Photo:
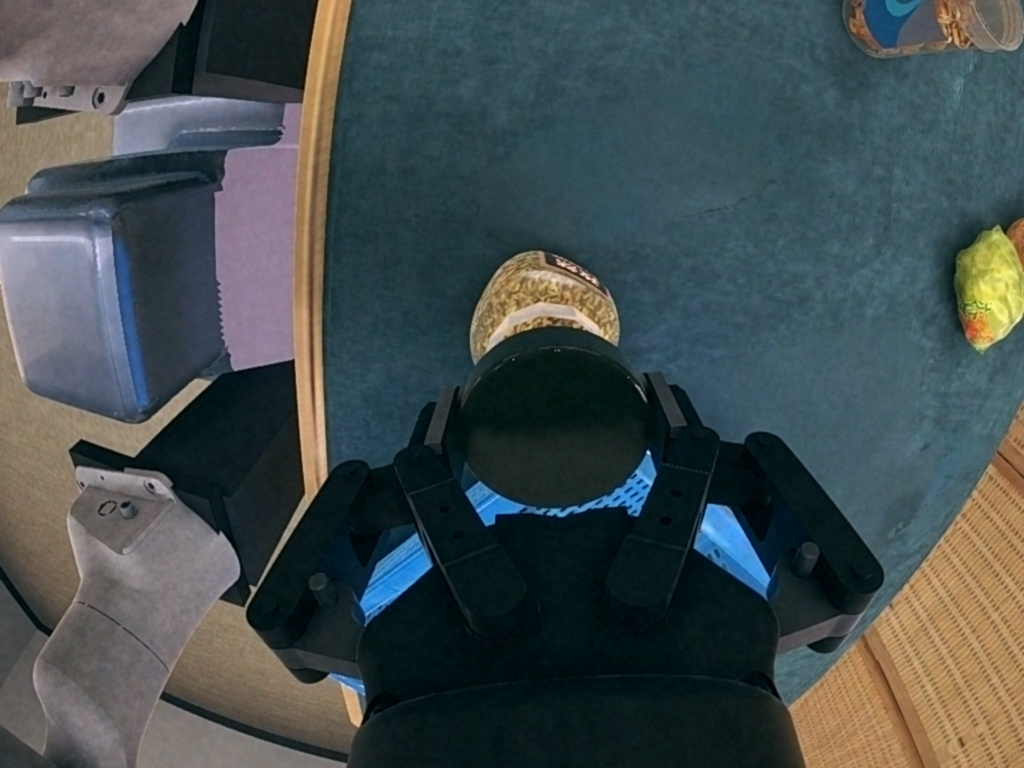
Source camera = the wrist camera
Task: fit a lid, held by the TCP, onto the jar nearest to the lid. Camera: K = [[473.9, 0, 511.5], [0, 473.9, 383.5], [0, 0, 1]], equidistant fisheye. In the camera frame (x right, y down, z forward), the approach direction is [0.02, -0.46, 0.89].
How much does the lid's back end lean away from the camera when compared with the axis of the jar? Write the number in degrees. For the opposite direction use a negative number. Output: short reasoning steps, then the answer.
If it were straight, the lid would be seen about 31° from end-on
It's seen about 31° from end-on
Its back end leans 31 - 31 = 0°
Final answer: 0

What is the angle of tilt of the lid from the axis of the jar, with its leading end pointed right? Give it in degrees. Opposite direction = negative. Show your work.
Leading end at (553, 409)
10 mm back along its center line: (554, 425)
If it were straight, that would be at (555, 424)
The difference has a component of 0.5 px left
At about 2.98 px/mm, that's 0.5 / 2.98 = 0.2 mm
Its back end leans asin(0.2 / 10) = 1° that way, so its leading end points right
Final answer: 1

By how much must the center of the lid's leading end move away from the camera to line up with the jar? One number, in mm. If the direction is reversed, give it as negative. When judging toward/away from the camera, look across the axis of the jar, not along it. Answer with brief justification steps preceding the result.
Leading end at (553, 409), jar at (548, 373)
Gap along the axis ≈ 43.9 mm
Pushed straight on, it lands at (548, 358)
Its miss has a component of 15.4 px toward the camera
Scale that way ≈ 2.05 px/mm
Offset = 15.4 / 2.05 = 7.5 mm
Final answer: 7.5

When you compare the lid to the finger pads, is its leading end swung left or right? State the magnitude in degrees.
0°

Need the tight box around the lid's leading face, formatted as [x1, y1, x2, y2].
[463, 324, 642, 479]

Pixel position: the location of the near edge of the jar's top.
(541, 312)

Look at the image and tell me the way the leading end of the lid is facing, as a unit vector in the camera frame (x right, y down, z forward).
[0.04, -0.47, 0.88]

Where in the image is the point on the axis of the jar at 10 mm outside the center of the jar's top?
(549, 384)
